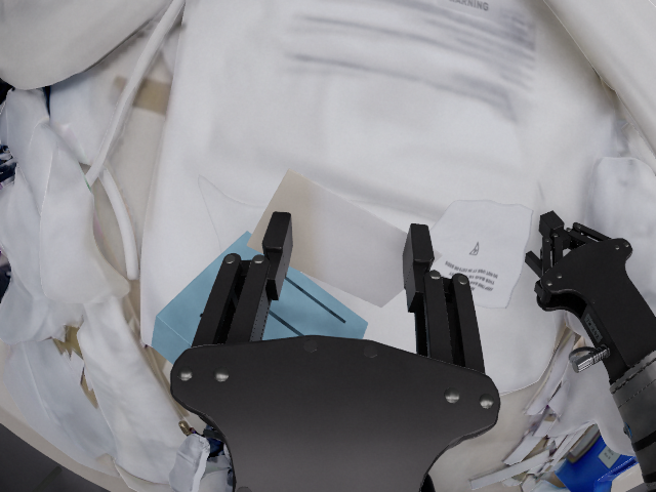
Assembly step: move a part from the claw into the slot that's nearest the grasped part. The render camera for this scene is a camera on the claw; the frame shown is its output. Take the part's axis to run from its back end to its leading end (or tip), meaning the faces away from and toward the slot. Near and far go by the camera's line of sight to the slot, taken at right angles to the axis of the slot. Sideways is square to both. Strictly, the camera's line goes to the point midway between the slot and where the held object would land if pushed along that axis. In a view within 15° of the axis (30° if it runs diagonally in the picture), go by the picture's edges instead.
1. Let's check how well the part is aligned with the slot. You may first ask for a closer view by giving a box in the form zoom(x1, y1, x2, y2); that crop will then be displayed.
zoom(130, 110, 440, 420)
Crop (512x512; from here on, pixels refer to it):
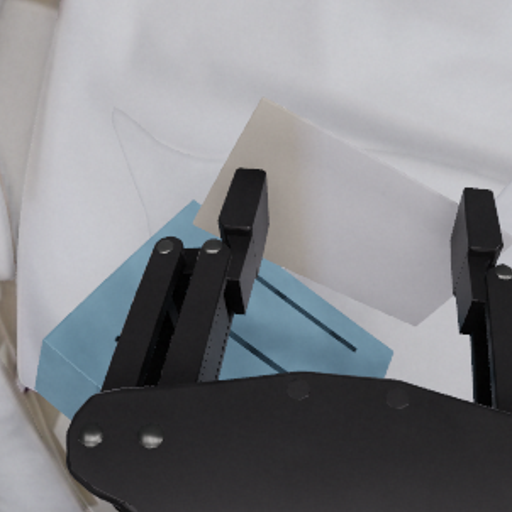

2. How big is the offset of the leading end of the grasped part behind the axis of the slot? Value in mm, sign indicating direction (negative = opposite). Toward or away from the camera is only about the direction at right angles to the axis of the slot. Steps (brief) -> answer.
Leading end at (311, 279), slot at (248, 347)
Gap along the axis ≈ 52.1 mm
Pushed straight in, it lands at (239, 358)
Its miss has a component of 14.9 px toward the viewer
Scale that way ≈ 2.22 px/mm
Offset = 14.9 / 2.22 = 6.7 mm
Final answer: -6.7

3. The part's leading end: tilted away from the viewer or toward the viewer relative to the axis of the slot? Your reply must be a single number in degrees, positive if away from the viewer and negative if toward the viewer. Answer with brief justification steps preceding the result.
Leading end at (311, 279)
30 mm back along its center line: (368, 213)
If it were straight, that would be at (369, 213)
The difference has a component of 0.6 px toward the viewer
At about 2.2 px/mm, that's 0.6 / 2.2 = 0.3 mm
Its back end leans asin(0.3 / 30) = 1° that way, so its leading end points away from the viewer
Final answer: 1

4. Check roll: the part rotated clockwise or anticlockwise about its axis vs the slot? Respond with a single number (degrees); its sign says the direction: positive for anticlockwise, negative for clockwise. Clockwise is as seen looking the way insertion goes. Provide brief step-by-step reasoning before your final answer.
Across its leading end, its midline runs from (193, 224) to (414, 325)
Matched to the slot, that would run from (209, 201) to (410, 352)
So it's rolled about 17° anticlockwise
Final answer: 17

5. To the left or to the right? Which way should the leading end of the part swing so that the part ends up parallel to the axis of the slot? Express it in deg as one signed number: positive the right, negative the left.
0

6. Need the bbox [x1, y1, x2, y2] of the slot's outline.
[166, 283, 331, 406]

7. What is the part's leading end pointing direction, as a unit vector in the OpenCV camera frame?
[-0.50, 0.61, 0.61]

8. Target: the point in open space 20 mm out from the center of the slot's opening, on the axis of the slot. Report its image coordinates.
(272, 320)
